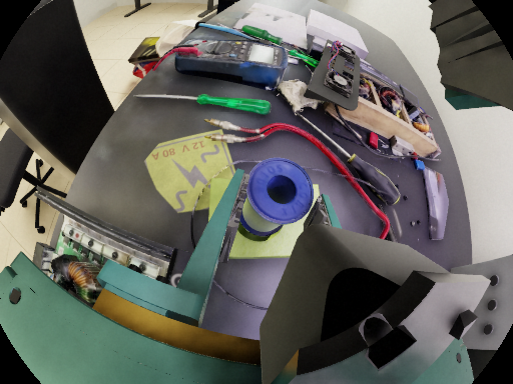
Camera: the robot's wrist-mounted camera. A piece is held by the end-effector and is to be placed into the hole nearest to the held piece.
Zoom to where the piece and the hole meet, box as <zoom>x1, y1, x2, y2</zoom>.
<zoom>220, 150, 330, 260</zoom>
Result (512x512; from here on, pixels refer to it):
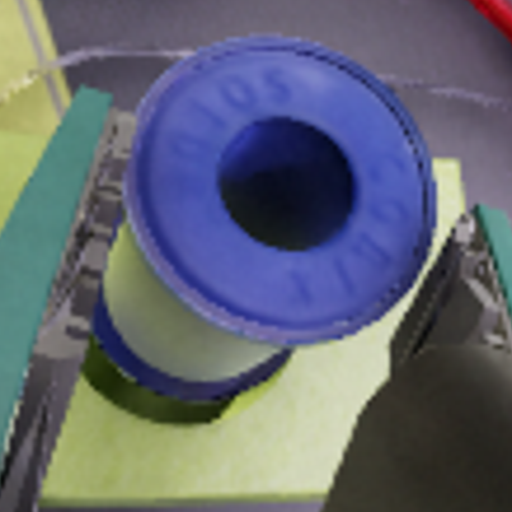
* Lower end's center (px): [196, 289]
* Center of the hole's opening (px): [181, 303]
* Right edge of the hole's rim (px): [300, 308]
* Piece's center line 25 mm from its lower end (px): [232, 249]
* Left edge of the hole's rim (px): [56, 296]
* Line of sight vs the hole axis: 19 deg
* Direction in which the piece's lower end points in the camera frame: [-0.18, 0.33, 0.93]
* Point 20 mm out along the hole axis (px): [209, 271]
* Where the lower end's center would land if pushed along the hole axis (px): [195, 291]
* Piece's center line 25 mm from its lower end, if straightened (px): [234, 245]
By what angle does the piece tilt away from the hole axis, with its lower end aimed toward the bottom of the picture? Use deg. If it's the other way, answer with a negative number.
-2
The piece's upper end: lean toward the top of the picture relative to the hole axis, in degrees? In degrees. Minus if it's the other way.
-2
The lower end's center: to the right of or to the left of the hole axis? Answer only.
Right
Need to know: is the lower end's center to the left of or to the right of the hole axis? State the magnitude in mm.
2 mm right
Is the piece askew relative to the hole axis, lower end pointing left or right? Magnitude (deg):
1 deg right
